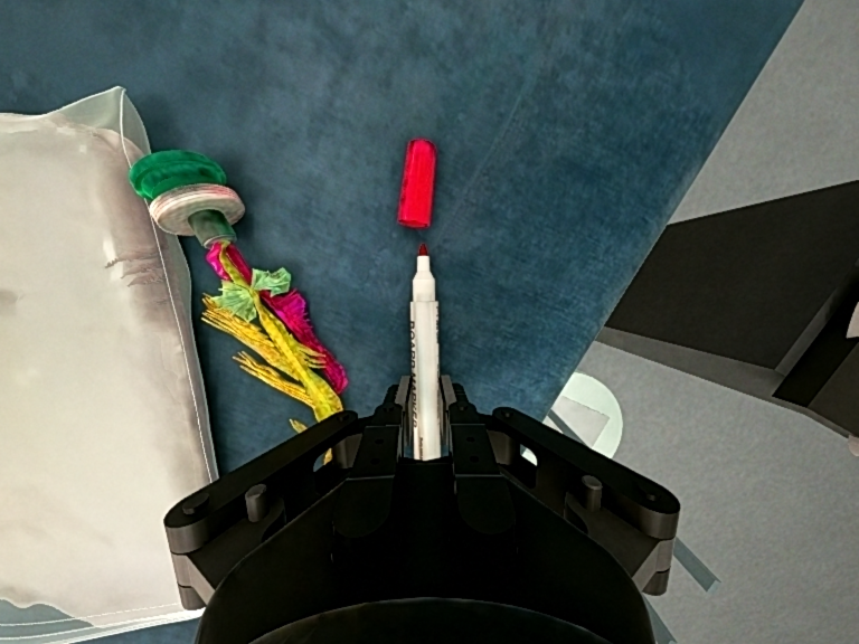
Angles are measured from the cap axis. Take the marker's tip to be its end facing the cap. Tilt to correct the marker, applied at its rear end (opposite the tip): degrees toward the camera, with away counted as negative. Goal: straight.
-4°
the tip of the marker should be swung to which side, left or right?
right
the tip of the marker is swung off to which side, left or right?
left
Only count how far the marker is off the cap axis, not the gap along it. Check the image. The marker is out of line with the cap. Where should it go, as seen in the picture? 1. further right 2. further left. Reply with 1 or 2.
2
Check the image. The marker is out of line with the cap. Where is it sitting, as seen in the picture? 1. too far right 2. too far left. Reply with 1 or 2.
1
